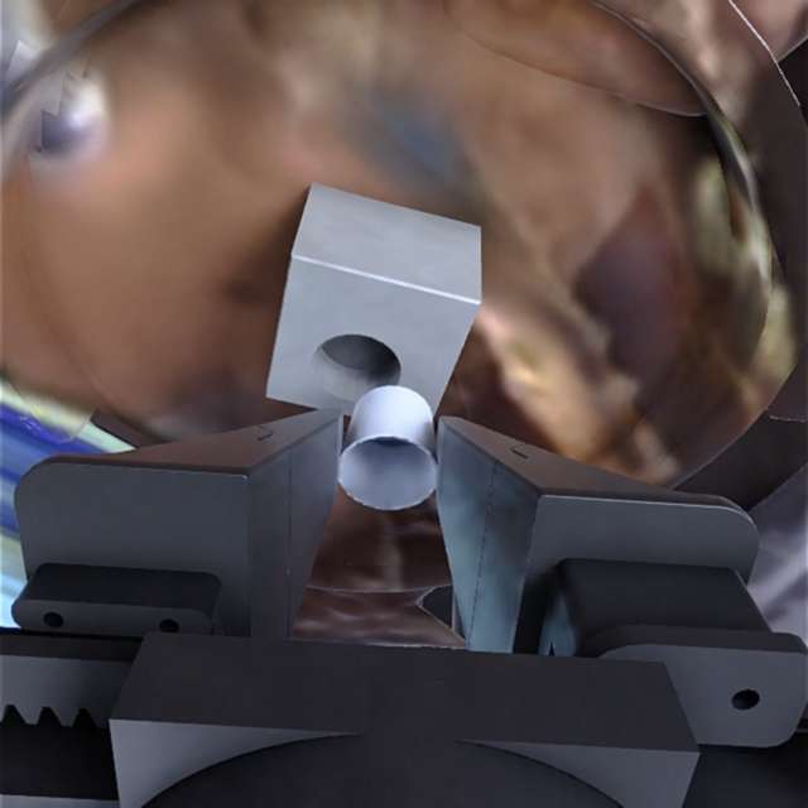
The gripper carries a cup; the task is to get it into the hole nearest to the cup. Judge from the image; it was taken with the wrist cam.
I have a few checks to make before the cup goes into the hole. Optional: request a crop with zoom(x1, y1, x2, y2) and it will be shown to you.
zoom(230, 280, 520, 570)
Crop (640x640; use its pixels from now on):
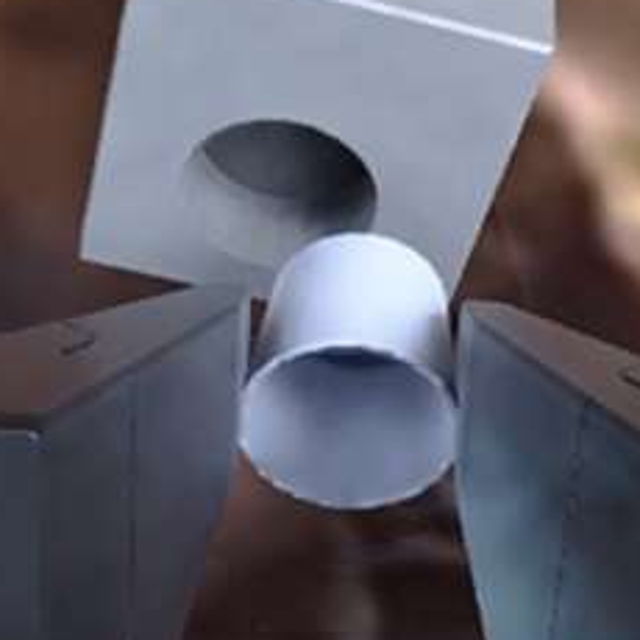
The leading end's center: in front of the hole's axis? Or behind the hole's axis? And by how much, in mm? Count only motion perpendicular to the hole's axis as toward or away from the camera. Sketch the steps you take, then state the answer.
Leading end at [359, 300], hole at [278, 197]
Gap along the axis ≈ 13.3 mm
Pushed straight in, it lands at [368, 214]
Its miss has a component of 4.9 px away from the viewer
Scale that way ≈ 6.72 px/mm
Offset = 4.9 / 6.72 = 0.7 mm
=> 0.7 mm behind
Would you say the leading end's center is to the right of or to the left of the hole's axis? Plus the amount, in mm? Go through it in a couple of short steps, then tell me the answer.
Leading end at [359, 300], hole at [278, 197]
Gap along the axis ≈ 13.3 mm
Pushed straight in, it lands at [368, 214]
Its miss has a component of 91.9 px to the right
Scale that way ≈ 9.11 px/mm
Offset = 91.9 / 9.11 = 10.1 mm
=> 10.1 mm right
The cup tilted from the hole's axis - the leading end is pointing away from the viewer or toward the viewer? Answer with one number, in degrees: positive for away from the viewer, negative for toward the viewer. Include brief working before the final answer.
If it were straight, the cup would be seen about 46° from end-on
It's seen about 39° from end-on
Its tail end leans 46 - 39 = 7° toward the viewer, so its leading end points away from the viewer
=> 7
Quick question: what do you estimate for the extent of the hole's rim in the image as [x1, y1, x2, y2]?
[178, 119, 377, 268]
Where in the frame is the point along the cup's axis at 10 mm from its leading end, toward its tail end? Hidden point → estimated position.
[354, 363]
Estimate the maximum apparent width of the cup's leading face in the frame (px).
175
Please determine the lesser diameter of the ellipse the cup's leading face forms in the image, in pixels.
136
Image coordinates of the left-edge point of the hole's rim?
[178, 183]
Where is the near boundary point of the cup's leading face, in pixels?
[370, 231]
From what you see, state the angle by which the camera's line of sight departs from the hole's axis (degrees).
43
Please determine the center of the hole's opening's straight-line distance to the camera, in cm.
18.8 cm
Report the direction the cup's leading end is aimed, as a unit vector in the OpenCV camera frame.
[0.05, -0.62, 0.79]
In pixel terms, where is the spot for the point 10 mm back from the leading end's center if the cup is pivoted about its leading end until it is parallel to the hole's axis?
[352, 371]
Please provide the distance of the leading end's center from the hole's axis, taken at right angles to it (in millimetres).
10.1
